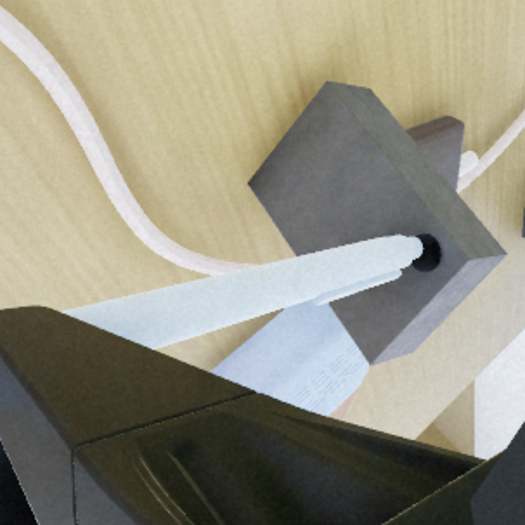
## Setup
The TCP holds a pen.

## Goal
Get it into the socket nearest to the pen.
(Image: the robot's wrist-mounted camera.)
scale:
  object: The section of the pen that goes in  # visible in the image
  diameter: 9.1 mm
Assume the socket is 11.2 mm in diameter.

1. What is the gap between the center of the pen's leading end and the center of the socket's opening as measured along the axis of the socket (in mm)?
2 mm

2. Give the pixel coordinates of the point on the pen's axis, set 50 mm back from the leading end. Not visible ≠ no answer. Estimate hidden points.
[314, 274]

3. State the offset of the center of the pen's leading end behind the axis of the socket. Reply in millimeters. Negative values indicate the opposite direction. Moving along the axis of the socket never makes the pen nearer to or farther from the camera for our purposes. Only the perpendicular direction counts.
3

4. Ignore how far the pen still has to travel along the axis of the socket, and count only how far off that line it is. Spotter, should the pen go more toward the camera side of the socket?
Yes

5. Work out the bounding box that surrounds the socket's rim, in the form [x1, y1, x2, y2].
[408, 233, 441, 272]

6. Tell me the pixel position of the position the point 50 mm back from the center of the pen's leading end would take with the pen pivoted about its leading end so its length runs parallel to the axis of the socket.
[297, 261]

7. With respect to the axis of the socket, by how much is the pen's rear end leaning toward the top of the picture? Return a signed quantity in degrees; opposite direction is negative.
-4

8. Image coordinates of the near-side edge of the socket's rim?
[441, 250]

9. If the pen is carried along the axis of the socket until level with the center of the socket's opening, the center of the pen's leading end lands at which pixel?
[415, 247]

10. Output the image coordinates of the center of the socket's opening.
[424, 252]

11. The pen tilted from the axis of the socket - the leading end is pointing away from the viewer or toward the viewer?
Away

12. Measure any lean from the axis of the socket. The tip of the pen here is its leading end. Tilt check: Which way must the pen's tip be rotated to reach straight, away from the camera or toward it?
The tip must be rotated 5° toward the camera.

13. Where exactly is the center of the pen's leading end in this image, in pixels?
[413, 247]

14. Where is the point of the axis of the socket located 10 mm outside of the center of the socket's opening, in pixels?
[405, 255]
